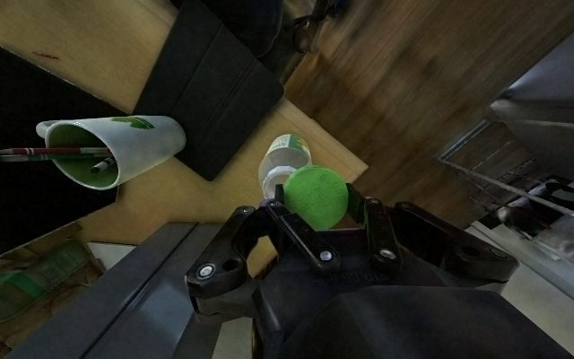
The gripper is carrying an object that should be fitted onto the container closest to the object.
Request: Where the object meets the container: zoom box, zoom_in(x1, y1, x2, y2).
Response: zoom_in(240, 80, 420, 260)
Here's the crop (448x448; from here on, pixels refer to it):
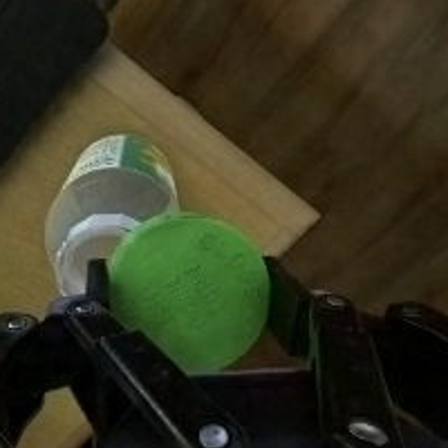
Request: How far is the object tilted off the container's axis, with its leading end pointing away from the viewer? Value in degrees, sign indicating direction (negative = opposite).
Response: 15
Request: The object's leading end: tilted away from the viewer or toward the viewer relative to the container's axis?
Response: away
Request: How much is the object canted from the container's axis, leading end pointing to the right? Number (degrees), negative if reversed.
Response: -6
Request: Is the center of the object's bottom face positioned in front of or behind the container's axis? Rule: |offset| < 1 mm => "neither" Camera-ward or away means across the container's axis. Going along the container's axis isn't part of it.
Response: in front
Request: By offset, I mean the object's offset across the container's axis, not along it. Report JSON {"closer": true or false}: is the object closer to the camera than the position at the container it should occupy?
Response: {"closer": true}
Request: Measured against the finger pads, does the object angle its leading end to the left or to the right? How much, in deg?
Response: 0°
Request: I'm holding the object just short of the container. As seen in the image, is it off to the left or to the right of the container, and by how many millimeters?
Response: To the right, 31 mm
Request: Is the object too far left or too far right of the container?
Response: right
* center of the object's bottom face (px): (179, 286)
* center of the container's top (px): (108, 275)
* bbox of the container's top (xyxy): [54, 225, 162, 319]
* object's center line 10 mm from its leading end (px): (184, 293)
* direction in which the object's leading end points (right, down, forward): [-0.04, -0.18, 0.98]
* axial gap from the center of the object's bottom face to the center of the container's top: 33 mm
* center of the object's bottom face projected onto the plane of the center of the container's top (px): (174, 250)
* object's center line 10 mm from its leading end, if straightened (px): (181, 299)
